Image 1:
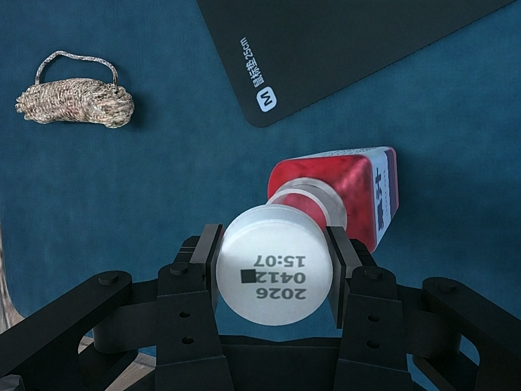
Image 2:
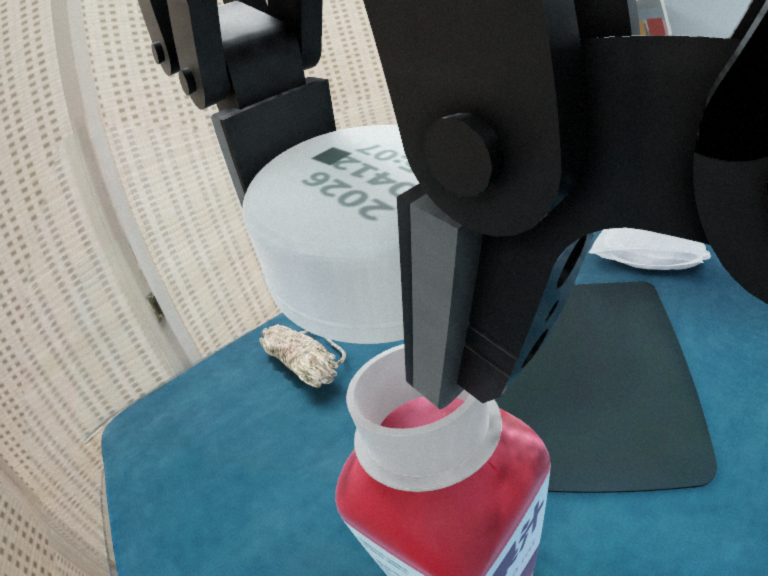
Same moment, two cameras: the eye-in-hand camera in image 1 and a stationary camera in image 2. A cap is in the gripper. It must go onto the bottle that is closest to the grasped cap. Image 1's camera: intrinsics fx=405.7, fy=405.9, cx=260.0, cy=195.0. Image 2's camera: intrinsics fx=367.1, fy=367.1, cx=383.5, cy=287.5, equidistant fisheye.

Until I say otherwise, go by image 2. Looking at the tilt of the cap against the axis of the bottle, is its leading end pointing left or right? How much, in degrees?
7° left
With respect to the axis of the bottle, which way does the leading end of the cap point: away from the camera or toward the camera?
Away
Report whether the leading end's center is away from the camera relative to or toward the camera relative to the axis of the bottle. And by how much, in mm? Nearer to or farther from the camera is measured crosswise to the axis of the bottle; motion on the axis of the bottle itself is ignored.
5 mm toward
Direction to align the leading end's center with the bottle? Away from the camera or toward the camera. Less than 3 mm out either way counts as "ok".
Away
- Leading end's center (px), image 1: [273, 254]
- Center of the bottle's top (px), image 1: [294, 225]
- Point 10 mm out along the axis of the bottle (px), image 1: [287, 230]
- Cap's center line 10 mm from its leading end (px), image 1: [273, 267]
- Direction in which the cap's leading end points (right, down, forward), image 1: [0.02, -0.28, 0.96]
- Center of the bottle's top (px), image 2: [413, 381]
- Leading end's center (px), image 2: [375, 252]
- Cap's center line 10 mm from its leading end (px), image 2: [369, 207]
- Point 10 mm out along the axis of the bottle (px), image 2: [403, 348]
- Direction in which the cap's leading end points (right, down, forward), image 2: [0.07, 0.68, 0.73]
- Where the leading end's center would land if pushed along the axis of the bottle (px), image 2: [416, 394]
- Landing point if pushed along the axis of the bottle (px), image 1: [303, 233]
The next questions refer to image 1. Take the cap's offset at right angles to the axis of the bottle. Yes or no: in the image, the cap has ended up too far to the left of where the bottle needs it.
No
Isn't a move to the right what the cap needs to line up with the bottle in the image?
No
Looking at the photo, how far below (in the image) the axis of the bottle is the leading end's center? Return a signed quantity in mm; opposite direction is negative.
+3
